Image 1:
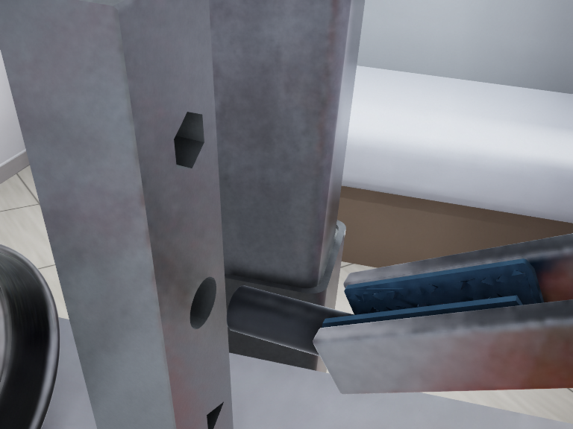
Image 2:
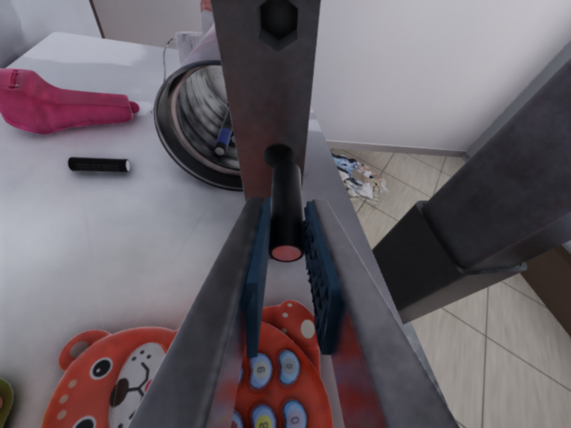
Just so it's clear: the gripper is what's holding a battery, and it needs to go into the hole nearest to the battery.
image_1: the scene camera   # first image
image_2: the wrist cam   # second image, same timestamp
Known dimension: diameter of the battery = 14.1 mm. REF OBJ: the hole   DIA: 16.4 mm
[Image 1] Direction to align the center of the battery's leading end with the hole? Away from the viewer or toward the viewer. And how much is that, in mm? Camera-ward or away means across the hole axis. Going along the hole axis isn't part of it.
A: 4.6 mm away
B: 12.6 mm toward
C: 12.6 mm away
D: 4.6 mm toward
D

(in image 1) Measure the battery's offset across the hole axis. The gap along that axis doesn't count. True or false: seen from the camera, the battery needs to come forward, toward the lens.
True

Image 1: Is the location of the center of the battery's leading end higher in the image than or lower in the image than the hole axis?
higher

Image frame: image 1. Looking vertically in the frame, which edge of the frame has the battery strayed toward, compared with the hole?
The top edge

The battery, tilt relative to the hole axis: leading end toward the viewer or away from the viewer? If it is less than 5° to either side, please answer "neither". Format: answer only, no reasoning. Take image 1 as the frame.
neither

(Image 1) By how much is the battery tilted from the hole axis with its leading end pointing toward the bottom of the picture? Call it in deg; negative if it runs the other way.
2

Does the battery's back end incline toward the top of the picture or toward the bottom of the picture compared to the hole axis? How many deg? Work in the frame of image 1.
2° up
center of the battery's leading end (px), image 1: (232, 306)
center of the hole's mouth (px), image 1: (203, 302)
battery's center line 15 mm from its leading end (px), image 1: (277, 318)
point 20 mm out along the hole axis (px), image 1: (263, 321)
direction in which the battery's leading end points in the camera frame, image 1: [-0.93, -0.21, 0.31]
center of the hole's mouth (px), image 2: (278, 156)
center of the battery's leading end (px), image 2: (286, 169)
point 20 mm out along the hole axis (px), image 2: (277, 182)
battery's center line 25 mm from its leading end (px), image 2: (286, 204)
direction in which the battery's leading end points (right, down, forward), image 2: [0.00, -0.76, 0.65]
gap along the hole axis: 7.4 mm
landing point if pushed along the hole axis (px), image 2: (286, 160)
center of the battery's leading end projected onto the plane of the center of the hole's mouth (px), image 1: (210, 299)
